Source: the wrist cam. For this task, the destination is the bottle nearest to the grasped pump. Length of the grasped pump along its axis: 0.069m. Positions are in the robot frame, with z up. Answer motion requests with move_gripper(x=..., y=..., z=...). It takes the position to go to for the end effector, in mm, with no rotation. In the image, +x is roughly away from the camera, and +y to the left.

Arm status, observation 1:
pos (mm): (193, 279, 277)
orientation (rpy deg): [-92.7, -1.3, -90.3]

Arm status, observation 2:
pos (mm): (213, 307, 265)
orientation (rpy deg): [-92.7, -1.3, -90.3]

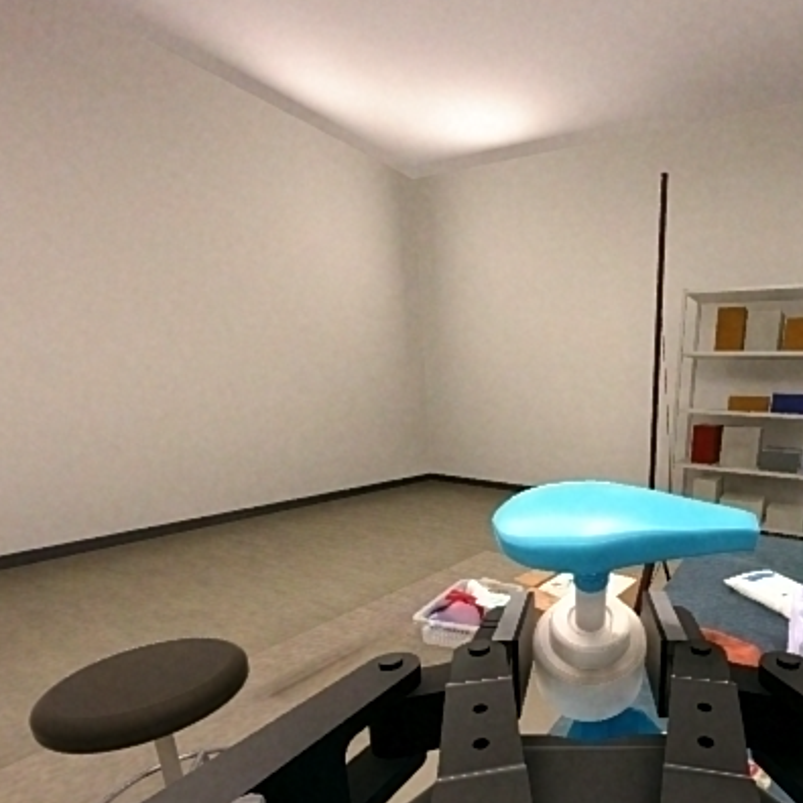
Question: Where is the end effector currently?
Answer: (213, 307, 265)
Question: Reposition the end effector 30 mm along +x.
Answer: move_gripper(x=243, y=307, z=265)
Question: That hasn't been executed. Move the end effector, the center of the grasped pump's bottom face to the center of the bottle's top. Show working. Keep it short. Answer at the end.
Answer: Now at (213, 307, 265)
Move by (-14, -8, -13)
x: 213 - 14 = 199
y: 307 - 8 = 299
z: 265 - 13 = 252
=> move_gripper(x=199, y=299, z=252)
